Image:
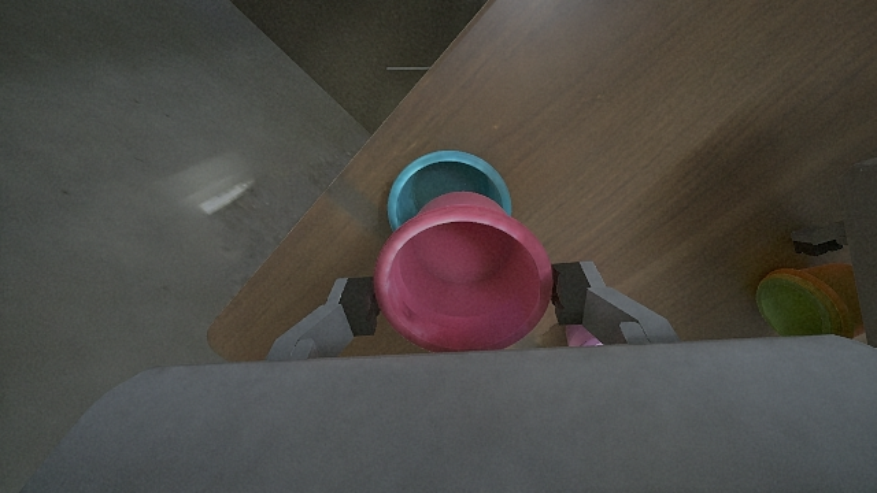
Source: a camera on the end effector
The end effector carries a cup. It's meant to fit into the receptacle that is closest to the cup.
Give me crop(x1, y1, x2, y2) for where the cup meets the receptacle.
crop(300, 70, 560, 330)
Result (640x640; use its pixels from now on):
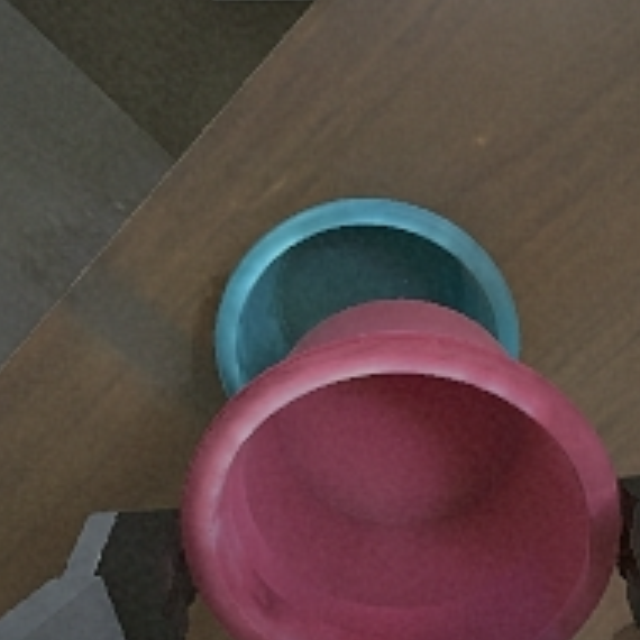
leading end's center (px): x=397, y=418
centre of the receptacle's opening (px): x=365, y=355
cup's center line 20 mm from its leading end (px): x=397, y=465
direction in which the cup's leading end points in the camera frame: [0.06, -0.46, 0.89]
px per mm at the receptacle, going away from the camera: 3.8
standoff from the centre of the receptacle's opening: 37.1 mm
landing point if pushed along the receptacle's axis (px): x=396, y=351
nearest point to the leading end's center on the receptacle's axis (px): x=360, y=422
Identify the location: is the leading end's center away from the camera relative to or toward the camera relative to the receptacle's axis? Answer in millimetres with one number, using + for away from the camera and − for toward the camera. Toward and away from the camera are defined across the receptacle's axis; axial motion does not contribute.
-1.2
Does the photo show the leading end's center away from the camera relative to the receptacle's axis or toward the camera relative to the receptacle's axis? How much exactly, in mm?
toward, 1.2 mm
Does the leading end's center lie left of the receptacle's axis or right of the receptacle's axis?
right
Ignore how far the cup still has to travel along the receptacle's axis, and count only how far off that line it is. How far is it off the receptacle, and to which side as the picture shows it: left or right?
7.5 mm to the right
